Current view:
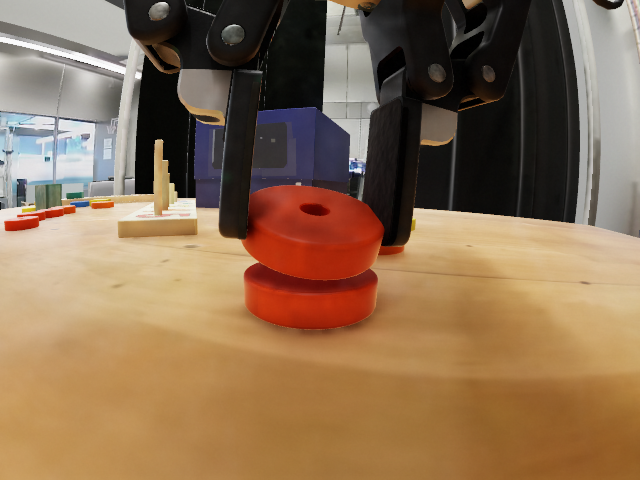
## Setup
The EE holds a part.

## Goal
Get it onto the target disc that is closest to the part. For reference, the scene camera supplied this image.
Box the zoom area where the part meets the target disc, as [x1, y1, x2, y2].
[190, 140, 460, 410]
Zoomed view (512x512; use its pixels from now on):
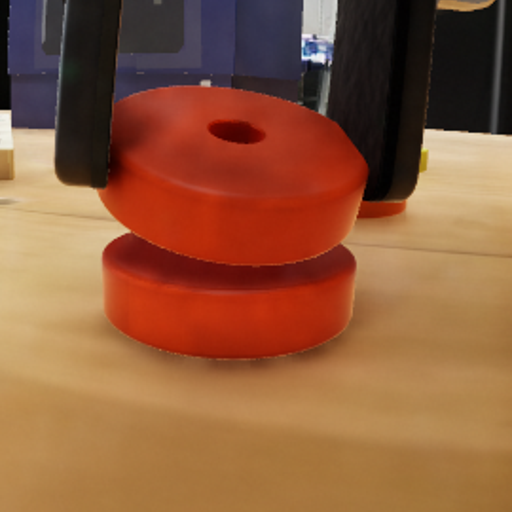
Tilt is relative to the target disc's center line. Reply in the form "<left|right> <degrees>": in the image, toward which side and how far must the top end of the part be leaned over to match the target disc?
left 7
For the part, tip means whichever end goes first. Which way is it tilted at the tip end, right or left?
left
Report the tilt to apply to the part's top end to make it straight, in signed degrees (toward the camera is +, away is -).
-18°
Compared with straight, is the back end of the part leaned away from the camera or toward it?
Toward the camera
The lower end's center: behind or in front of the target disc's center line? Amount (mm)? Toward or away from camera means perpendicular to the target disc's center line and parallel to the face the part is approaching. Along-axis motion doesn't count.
0.8 mm in front
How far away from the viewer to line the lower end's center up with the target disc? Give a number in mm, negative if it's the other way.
0.8
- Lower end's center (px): [226, 190]
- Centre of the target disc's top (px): [229, 248]
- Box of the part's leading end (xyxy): [95, 135, 354, 269]
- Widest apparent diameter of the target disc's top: 255 px
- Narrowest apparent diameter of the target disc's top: 72 px
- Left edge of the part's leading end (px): [97, 172]
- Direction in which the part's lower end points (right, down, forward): [-0.16, 0.87, 0.47]
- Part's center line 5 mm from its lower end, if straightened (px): [227, 155]
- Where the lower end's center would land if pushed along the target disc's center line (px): [225, 250]
